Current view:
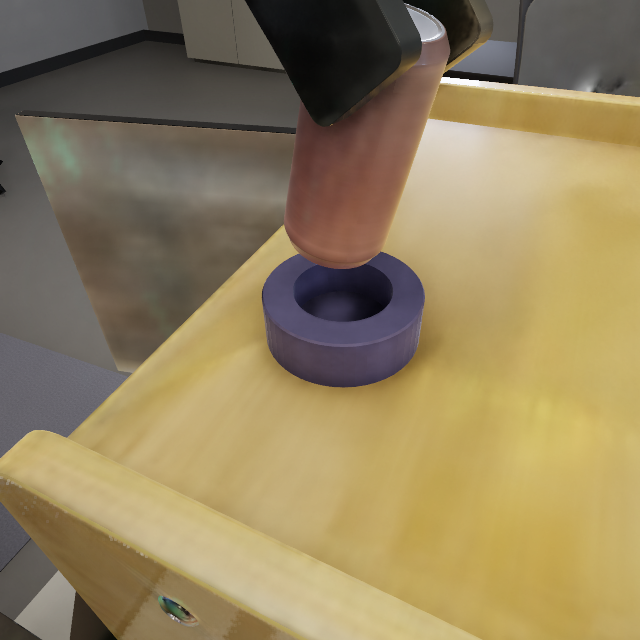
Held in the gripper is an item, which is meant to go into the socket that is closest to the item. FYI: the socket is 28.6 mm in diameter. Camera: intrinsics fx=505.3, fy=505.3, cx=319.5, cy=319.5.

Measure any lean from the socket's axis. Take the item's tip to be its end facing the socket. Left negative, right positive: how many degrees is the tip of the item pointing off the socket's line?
-10.9°
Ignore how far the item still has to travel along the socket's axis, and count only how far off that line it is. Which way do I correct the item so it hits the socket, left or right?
right
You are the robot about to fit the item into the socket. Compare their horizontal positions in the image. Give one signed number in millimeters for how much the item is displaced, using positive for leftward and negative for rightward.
+3 mm
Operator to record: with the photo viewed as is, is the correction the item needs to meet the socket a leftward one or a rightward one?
Rightward
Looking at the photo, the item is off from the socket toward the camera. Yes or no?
No
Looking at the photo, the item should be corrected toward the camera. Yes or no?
Yes
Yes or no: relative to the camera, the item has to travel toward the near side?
Yes
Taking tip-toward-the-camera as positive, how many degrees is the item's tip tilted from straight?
-7.1 degrees
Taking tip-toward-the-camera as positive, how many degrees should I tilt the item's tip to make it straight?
7.1 degrees
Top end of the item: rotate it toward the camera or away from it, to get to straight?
Away
